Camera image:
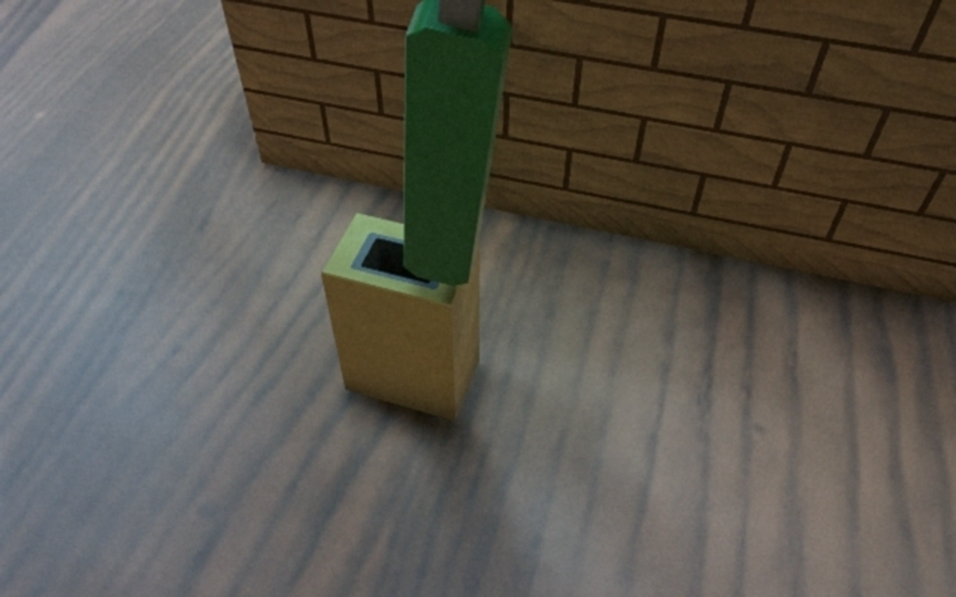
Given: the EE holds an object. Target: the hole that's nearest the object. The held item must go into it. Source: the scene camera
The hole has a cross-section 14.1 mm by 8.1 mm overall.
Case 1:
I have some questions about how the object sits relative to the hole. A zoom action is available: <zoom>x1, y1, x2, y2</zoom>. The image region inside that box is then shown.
<zoom>270, 0, 610, 340</zoom>
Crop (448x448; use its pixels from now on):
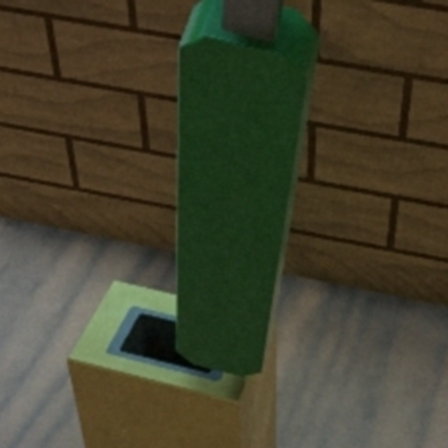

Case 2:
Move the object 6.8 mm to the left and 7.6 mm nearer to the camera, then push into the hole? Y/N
No. That move goes the wrong way. Swing the object's upper end 3.2 degrees to the left and 13.4 degrees further from the camera, pivoting on its bottom. Twist it 4.7 degrees clockwise, as seen from its upper end. Shift the object 6.8 mm to the left and 7.6 mm further from the camera. Then slide it straight in.

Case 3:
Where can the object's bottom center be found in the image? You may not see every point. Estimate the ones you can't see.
(223, 353)

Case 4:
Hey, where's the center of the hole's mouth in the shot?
(174, 342)

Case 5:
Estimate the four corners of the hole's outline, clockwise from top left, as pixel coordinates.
(139, 312), (229, 334), (210, 373), (118, 350)

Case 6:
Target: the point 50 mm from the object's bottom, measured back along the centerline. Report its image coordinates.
(244, 111)

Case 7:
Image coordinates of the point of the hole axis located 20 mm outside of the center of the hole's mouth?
(164, 240)

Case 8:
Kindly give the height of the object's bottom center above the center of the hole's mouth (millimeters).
5.5 mm

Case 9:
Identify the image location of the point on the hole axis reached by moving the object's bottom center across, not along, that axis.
(171, 316)

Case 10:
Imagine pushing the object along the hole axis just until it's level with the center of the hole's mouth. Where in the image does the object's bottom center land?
(224, 378)

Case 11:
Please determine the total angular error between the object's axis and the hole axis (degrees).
13.8 degrees
